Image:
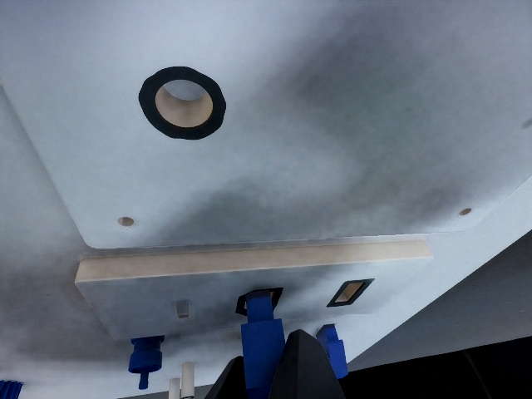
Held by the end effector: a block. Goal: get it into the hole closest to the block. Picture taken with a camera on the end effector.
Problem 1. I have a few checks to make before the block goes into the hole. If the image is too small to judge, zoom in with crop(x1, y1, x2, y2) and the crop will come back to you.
crop(170, 209, 360, 399)
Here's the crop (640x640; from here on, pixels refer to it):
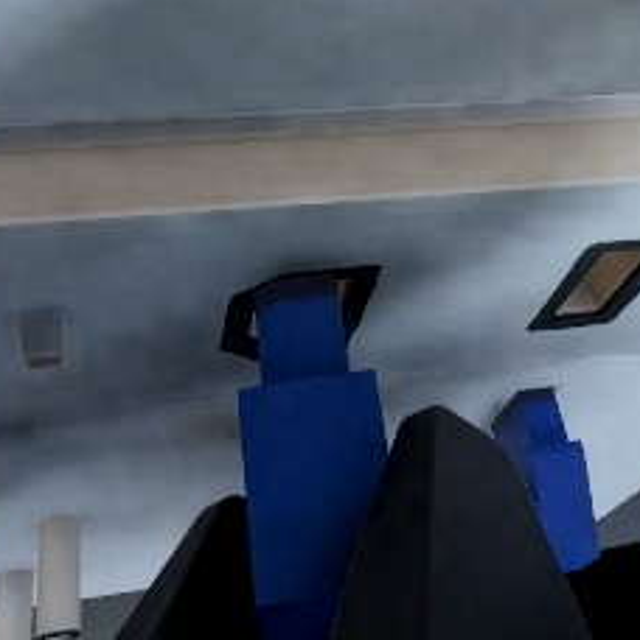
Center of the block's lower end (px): (296, 313)
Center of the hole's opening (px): (295, 318)
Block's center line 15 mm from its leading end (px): (315, 469)
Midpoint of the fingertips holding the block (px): (358, 463)
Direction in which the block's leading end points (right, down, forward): [-0.14, -0.73, 0.67]
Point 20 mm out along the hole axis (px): (324, 516)
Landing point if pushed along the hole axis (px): (292, 285)

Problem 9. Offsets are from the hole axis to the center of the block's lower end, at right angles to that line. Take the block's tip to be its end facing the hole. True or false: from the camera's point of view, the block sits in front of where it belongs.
True

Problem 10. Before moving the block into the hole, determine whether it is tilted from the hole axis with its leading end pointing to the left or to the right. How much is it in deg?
Right, 1 degree
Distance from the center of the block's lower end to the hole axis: 8.8 mm
